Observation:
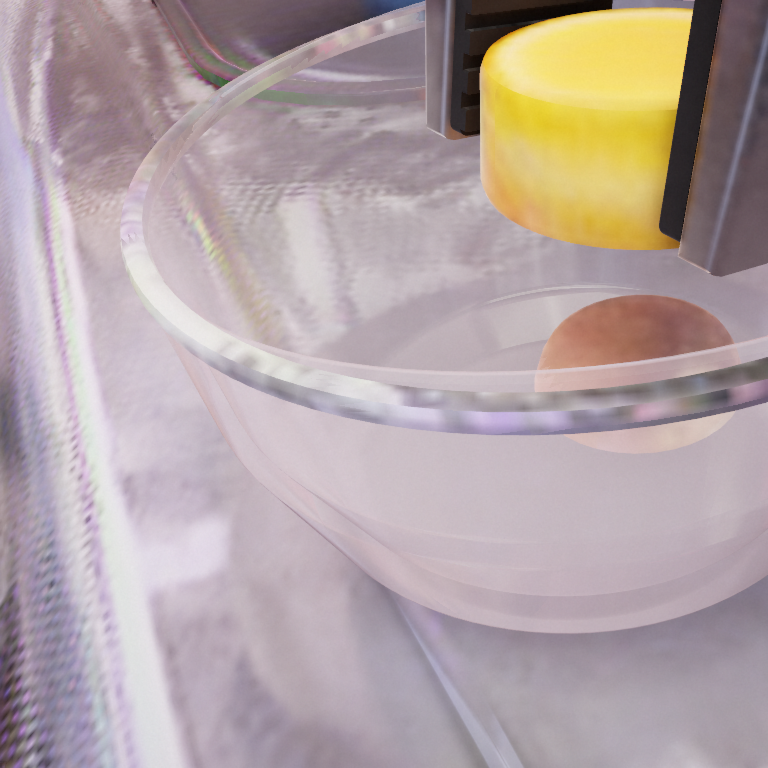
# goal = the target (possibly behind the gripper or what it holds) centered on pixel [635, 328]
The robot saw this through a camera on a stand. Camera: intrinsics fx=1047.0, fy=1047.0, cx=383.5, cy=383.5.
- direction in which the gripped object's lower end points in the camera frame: [0.09, 0.80, 0.59]
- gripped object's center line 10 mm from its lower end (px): (638, 92)
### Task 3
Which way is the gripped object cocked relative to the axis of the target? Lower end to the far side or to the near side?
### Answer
near side
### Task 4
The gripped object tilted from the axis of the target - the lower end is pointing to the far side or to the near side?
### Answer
near side
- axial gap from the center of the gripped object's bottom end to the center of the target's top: 19.4 mm
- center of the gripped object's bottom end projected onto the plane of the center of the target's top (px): (633, 329)
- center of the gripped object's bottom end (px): (633, 183)
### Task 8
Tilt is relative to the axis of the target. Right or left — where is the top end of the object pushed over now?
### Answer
It is pushed over to the right.
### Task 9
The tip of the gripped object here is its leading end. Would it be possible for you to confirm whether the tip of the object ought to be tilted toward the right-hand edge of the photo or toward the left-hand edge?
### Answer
It ought to be tilted toward the right-hand edge.
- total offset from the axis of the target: 0.3 mm
